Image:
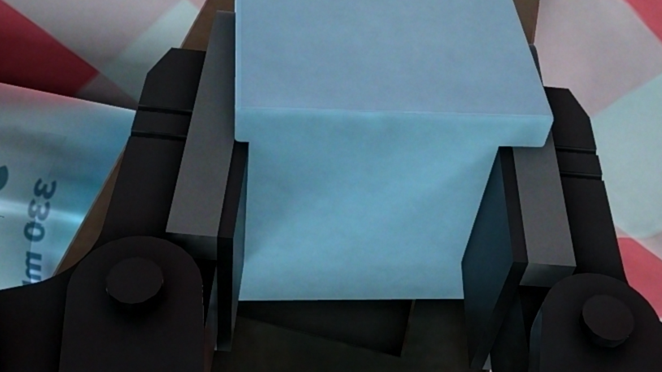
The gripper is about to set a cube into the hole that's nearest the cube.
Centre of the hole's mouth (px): (300, 209)
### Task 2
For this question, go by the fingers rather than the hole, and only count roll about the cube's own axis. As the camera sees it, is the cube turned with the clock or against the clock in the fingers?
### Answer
against
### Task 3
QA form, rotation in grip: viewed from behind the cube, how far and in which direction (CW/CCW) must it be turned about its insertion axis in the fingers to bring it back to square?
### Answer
6° CW
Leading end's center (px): (350, 200)
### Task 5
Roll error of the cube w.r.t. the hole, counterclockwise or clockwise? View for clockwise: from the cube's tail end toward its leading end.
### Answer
Counterclockwise
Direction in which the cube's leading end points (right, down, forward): [-0.14, 0.70, 0.70]
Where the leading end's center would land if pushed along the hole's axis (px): (349, 207)
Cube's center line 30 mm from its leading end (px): (377, 43)
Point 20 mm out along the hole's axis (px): (309, 116)
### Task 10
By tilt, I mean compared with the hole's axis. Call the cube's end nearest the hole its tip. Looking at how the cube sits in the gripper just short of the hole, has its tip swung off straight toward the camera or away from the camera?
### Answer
Its tip has swung 2° toward the camera.
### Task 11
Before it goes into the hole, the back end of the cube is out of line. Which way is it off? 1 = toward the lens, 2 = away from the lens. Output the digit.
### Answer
2
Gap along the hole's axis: 2 mm
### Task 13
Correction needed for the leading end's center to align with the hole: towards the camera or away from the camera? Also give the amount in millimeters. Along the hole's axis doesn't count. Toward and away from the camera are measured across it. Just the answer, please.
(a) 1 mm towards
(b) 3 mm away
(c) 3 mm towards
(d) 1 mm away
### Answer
a
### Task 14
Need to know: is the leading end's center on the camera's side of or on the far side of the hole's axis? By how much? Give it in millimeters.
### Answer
Far side, 1 mm
